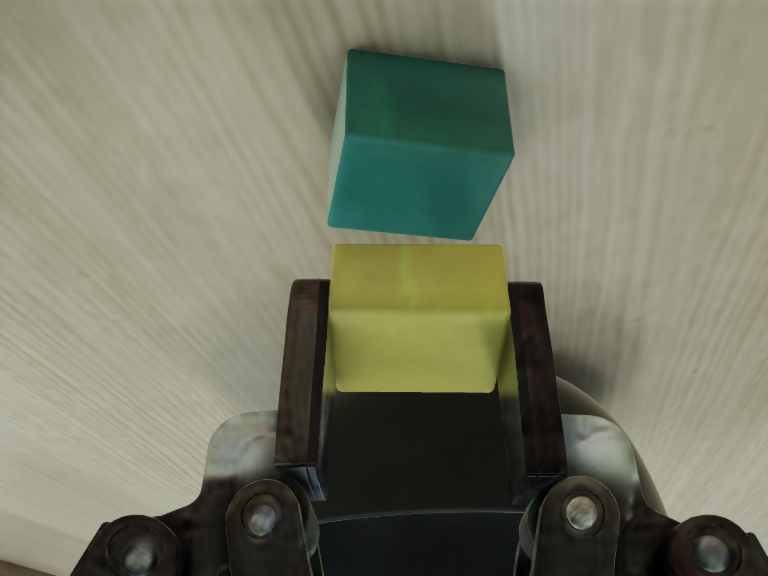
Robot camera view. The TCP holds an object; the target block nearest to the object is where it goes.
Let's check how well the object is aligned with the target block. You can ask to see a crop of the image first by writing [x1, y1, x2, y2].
[200, 90, 530, 420]
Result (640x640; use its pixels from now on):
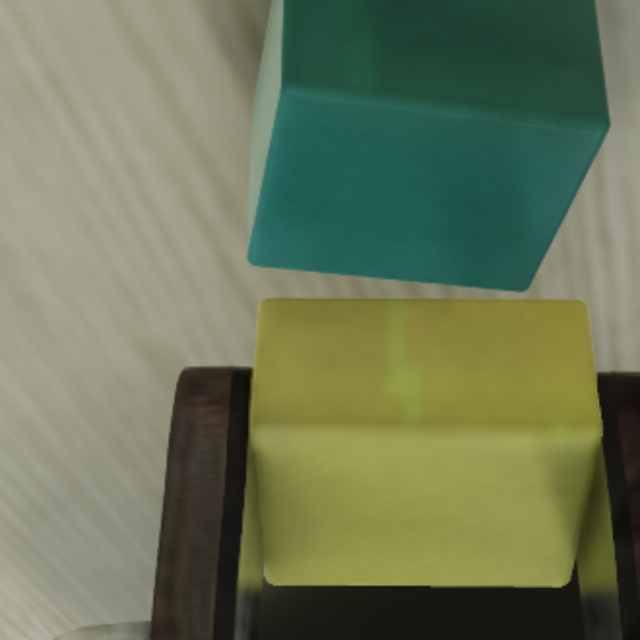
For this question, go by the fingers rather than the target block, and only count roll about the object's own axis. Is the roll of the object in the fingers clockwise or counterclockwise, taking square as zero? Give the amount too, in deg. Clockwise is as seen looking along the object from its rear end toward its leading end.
clockwise, 1°
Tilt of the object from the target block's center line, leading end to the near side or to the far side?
far side
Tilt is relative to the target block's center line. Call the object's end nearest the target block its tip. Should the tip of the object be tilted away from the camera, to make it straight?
No
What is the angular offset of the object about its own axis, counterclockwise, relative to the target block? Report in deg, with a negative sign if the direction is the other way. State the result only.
10
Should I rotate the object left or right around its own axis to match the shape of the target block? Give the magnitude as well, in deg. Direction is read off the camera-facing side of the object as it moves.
right, 10°
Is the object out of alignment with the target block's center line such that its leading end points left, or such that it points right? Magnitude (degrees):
0°
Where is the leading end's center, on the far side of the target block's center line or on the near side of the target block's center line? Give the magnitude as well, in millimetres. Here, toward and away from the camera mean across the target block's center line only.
far side, 4.0 mm
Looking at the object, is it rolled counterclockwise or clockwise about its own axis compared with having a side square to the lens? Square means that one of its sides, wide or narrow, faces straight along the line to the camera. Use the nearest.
clockwise
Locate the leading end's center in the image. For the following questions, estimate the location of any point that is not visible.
[418, 381]
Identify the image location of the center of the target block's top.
[417, 203]
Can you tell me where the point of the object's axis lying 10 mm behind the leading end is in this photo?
[420, 459]
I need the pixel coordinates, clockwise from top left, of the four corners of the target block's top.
[280, 88], [616, 127], [529, 297], [244, 270]
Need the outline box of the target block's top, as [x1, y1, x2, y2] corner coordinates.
[244, 88, 616, 297]
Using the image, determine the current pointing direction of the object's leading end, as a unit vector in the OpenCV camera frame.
[0.01, -0.79, 0.62]
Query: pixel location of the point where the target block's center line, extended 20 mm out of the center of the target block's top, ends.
[422, 359]
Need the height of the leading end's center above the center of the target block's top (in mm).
20.3 mm
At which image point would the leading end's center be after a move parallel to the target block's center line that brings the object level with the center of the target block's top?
[413, 225]
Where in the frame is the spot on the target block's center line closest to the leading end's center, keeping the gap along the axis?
[422, 362]
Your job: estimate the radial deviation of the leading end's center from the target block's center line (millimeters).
4.0 mm
